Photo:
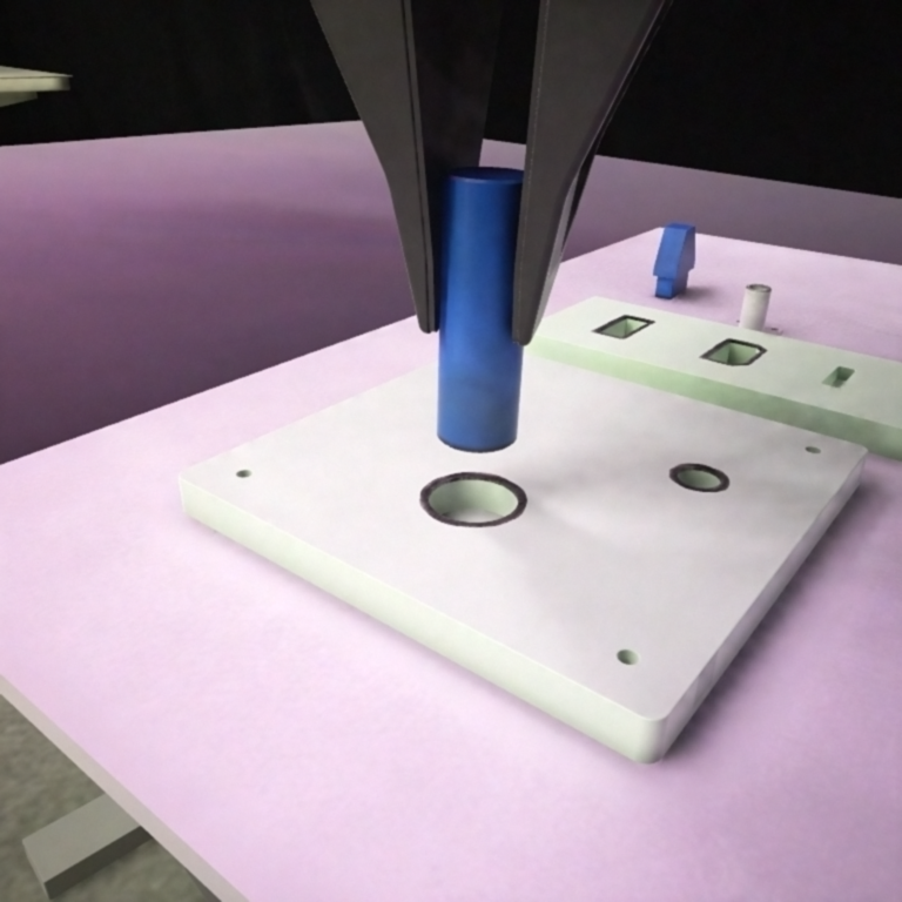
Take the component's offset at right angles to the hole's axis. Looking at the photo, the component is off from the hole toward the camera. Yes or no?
No
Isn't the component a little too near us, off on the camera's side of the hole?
No
